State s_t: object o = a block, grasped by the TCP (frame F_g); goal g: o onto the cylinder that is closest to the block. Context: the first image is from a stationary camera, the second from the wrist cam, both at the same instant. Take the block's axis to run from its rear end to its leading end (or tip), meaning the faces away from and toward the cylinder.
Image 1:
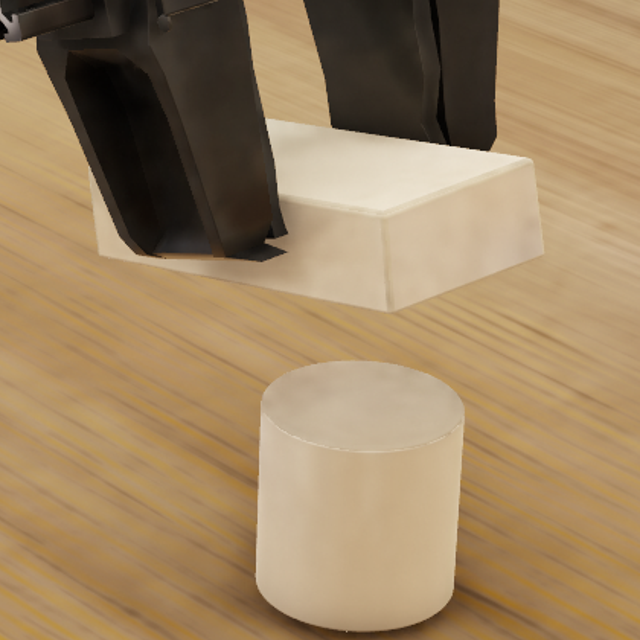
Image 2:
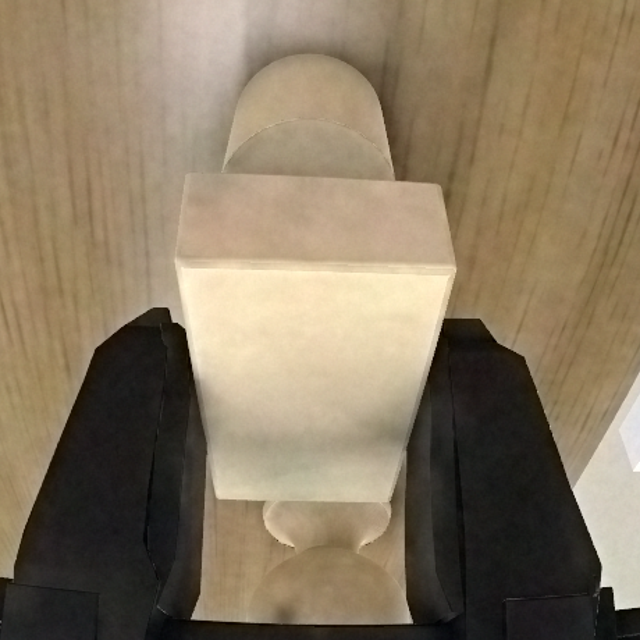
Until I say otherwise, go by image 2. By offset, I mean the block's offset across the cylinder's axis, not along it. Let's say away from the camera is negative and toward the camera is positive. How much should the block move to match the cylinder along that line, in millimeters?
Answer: +10.1 mm
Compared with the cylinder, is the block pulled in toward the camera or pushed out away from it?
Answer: Pushed out
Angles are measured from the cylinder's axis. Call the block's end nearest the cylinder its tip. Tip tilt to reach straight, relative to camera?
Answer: 10° away from the camera.
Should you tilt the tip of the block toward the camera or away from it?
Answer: away
